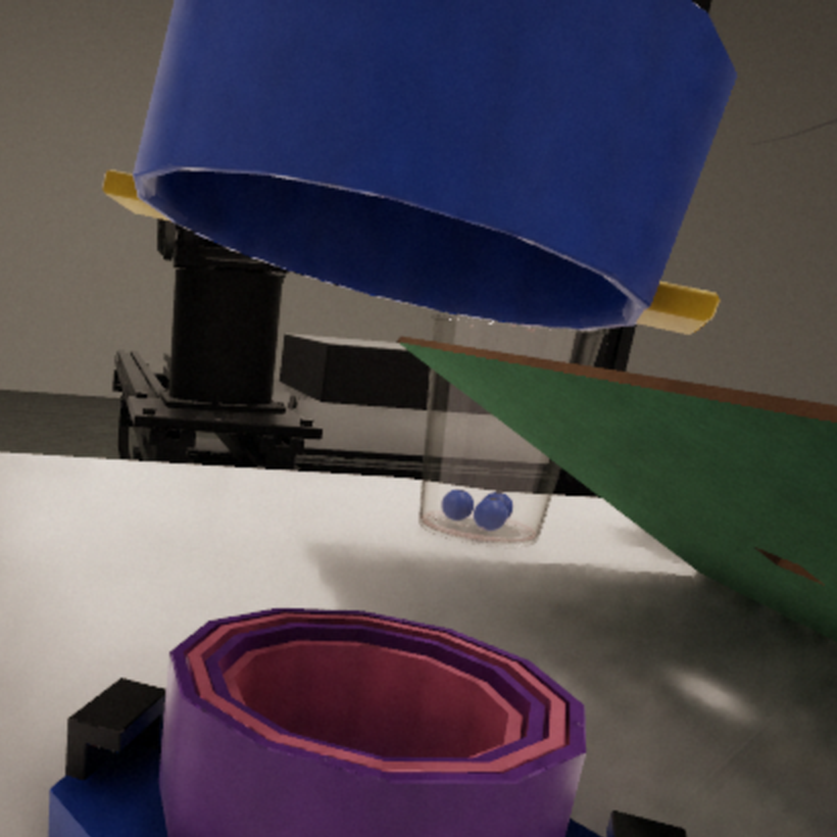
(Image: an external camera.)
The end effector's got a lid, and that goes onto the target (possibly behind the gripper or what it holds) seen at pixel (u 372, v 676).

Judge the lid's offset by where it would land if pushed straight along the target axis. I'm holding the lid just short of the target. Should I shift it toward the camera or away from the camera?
I should shift it toward the camera.

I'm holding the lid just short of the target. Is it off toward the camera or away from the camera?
It's off away from the camera.

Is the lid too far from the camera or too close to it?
Too far from the camera, by 5 mm.

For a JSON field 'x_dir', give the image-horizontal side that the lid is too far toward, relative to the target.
left

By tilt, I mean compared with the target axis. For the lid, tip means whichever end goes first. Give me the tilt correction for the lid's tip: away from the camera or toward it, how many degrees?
Away from the camera, 7°

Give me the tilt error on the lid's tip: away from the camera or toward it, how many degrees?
Toward the camera, 7°

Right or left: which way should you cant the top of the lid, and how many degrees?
Left, 9 degrees
